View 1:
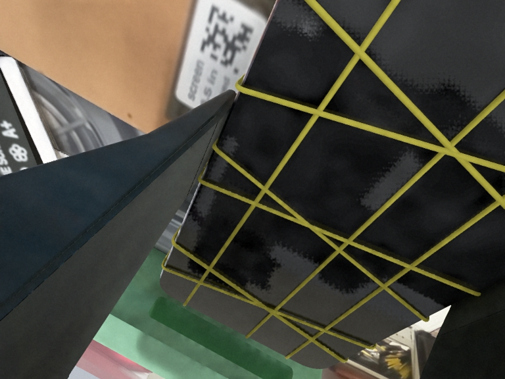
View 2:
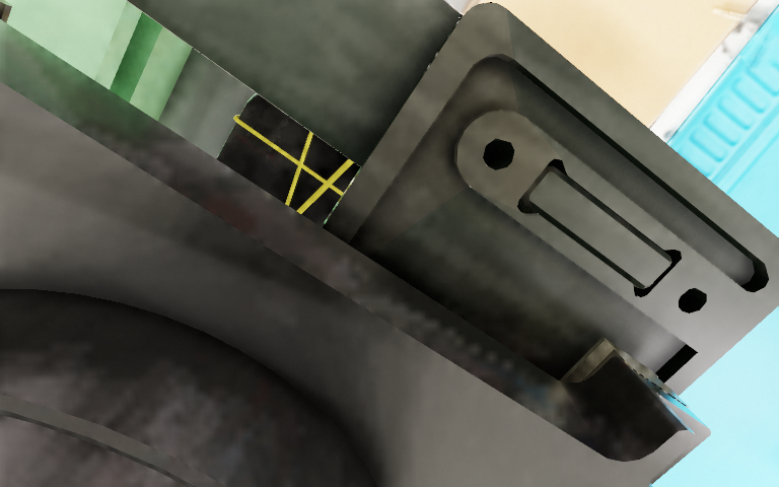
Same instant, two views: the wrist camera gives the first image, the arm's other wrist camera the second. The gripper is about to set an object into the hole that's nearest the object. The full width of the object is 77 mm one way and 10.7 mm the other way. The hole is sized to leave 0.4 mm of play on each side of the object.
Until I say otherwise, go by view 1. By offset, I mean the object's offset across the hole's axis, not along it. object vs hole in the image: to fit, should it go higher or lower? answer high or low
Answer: high
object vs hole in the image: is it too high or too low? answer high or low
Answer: low
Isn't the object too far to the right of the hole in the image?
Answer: No
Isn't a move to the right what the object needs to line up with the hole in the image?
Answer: Yes
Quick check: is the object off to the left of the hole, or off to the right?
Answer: It's off to the left.
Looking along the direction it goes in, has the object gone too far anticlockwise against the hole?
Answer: Yes
